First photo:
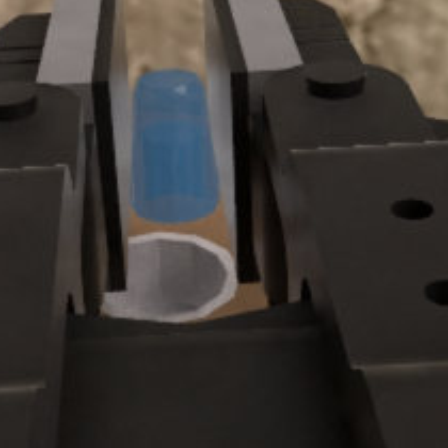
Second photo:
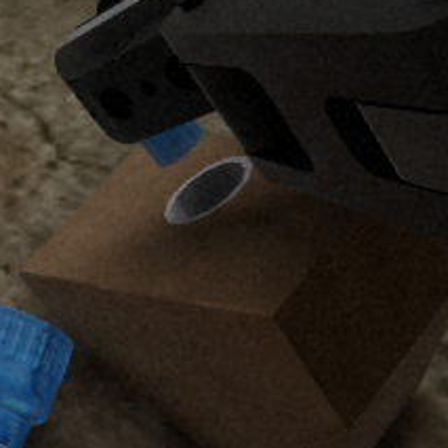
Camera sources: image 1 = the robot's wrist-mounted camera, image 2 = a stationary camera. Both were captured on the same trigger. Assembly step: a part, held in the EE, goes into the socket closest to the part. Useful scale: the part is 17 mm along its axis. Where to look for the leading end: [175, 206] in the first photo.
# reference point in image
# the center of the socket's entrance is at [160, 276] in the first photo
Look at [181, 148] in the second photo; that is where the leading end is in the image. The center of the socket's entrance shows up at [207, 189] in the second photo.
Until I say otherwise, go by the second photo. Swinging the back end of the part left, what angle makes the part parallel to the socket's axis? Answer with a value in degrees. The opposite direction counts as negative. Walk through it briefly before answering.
Leading end at [181, 148]
10 mm back along its center line: [150, 110]
If it were straight, that would be at [155, 108]
The difference has a component of 5.5 px left
At about 5.22 px/mm, that's 5.5 / 5.22 = 1.1 mm
Its back end leans asin(1.1 / 10) = 6° that way, so its leading end points right
Answer: -6
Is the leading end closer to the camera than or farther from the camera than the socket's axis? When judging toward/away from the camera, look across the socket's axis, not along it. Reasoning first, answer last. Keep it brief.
The second photo: leading end at [181, 148], socket at [207, 189]
The first photo: leading end at [175, 206], socket at [160, 276]
Let g be the gap along the axis, d the offset away from the second photo's camera, and s the offset to the right in the second photo
s ≈ 0.2 mm
In the second photo it looks 9.7 mm out along the axis: 0.91 g + 0.41 d = 9.7
In the first photo it looks 2.3 mm across the axis (right is positive): 0.73 d + 0.69 s = 2.3
Solving: g = 9.3 mm, d = 3.0 mm
Answer: Farther
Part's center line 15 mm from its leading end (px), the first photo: [168, 93]
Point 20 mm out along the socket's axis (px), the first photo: [153, 139]
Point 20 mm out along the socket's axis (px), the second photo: [155, 110]
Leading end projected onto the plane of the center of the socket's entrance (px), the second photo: [204, 184]
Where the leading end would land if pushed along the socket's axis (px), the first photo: [177, 266]
